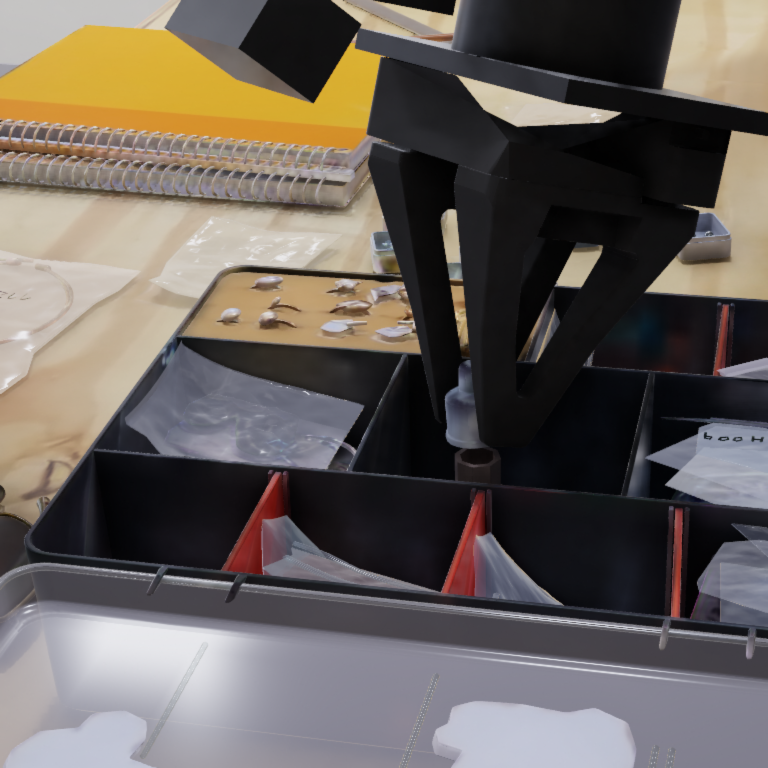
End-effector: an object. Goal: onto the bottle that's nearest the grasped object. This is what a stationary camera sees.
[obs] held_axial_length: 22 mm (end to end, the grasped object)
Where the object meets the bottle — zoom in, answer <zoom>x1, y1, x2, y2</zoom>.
<zoom>420, 380, 560, 520</zoom>
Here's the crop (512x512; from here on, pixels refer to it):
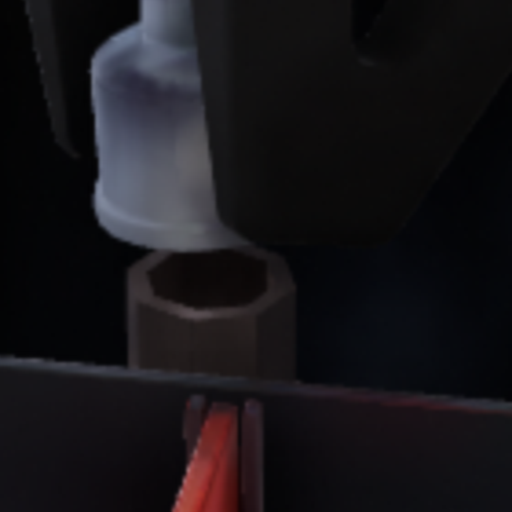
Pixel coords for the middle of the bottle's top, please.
[210, 278]
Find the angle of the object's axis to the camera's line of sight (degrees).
65 degrees
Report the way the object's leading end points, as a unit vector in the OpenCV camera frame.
[0.09, 0.92, 0.39]
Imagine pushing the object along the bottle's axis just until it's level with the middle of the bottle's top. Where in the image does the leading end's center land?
[206, 253]
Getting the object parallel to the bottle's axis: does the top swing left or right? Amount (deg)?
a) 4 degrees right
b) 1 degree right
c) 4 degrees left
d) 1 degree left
a
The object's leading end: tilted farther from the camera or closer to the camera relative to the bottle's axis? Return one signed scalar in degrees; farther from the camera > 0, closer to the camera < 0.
-4
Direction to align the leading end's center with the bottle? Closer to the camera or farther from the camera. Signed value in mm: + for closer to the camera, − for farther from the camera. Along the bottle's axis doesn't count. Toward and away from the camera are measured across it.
4
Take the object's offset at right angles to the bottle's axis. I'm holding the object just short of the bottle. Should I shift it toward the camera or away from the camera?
I should shift it toward the camera.
